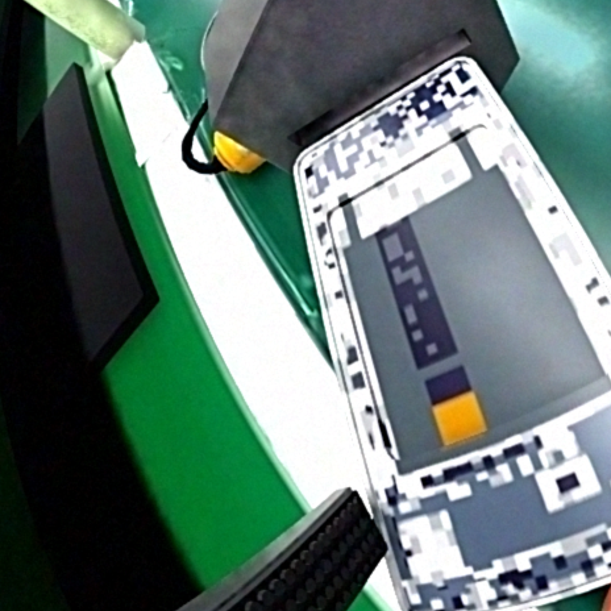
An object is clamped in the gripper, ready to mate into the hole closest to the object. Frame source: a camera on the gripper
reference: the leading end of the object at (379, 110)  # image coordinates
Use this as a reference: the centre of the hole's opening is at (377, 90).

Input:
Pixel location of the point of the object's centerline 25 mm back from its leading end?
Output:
(398, 158)
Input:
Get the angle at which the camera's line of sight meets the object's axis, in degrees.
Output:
44
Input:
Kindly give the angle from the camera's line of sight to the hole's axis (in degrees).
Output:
51
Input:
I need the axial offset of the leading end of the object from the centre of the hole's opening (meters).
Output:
0.0096
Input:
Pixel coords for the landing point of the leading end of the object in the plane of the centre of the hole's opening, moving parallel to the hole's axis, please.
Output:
(371, 92)
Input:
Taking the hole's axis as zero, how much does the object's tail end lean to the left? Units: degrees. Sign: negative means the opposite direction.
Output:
0
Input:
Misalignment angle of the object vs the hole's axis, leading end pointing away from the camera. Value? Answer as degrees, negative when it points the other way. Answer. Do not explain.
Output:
9
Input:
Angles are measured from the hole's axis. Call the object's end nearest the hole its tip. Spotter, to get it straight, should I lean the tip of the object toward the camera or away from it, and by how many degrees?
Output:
Toward the camera, 9°
